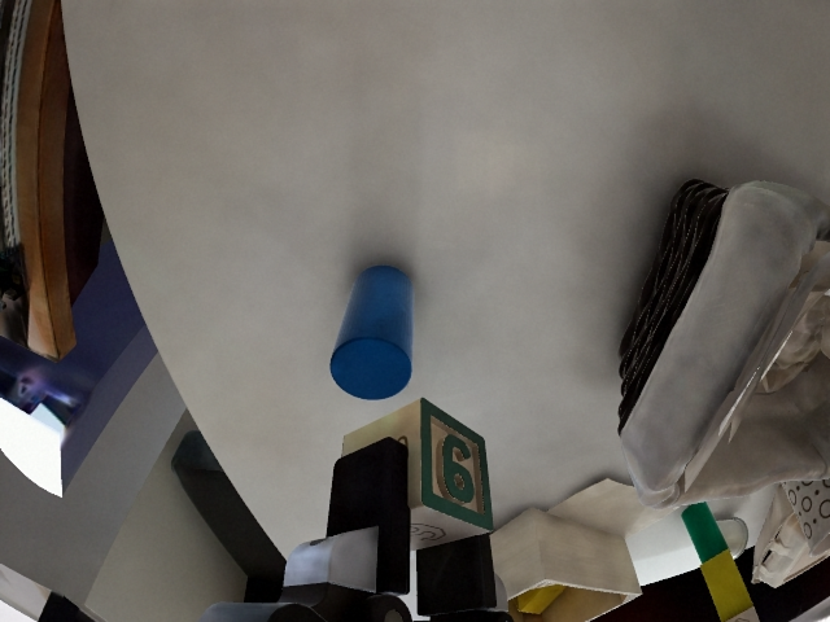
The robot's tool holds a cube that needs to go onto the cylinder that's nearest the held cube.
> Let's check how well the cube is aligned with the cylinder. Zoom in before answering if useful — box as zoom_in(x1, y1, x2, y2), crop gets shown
zoom_in(270, 300, 540, 570)
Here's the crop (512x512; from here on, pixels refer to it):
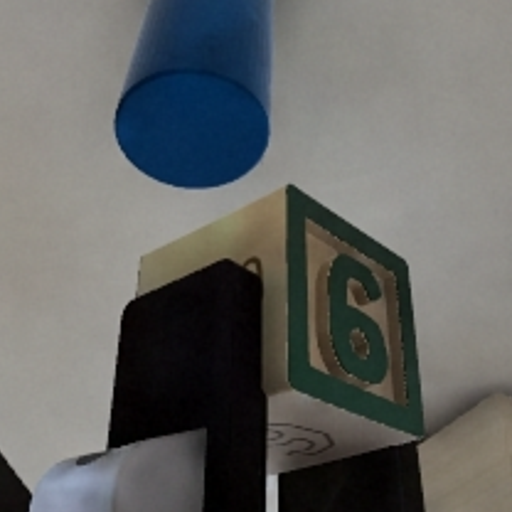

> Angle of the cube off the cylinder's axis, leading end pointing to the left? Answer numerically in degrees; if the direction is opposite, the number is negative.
1

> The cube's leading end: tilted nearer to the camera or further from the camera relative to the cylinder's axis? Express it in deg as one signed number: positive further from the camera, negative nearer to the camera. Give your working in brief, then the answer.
If it were straight, the cube would be seen about 47° from end-on
It's seen about 59° from end-on
Its tail end leans 59 - 47 = 12° further from the camera, so its leading end points nearer to the camera
Answer: -12
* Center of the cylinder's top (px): (190, 135)
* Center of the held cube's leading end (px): (275, 259)
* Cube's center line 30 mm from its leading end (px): (275, 440)
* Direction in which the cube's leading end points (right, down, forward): [0.00, -0.67, 0.74]
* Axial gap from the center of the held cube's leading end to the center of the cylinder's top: 29.5 mm
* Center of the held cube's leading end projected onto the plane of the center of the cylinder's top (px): (276, 143)
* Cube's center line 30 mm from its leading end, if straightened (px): (274, 421)
